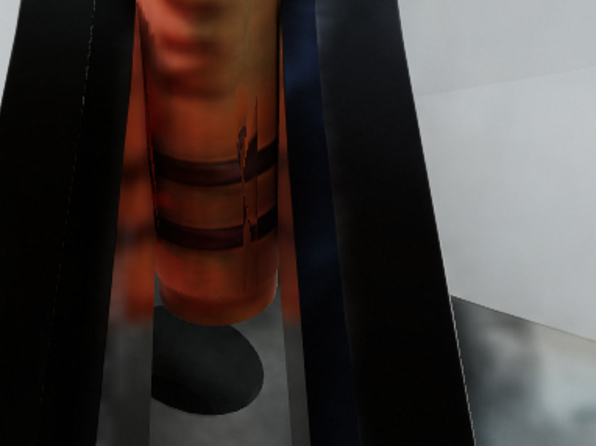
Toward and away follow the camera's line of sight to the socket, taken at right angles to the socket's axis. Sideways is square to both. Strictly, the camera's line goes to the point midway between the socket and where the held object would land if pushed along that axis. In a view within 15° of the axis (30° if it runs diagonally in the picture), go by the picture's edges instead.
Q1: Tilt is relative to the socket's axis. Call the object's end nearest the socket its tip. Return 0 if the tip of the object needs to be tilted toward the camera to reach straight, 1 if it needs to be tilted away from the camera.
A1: 0
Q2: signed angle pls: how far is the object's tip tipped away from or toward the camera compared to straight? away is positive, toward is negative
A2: +9.5°
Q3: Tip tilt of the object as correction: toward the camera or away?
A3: As correction, the tip should be tilted 9.5° toward the camera.
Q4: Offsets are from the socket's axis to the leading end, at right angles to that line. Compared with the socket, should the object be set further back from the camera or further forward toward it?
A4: Further forward
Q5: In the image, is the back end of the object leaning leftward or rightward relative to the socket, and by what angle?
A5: Leftward, 18.6°
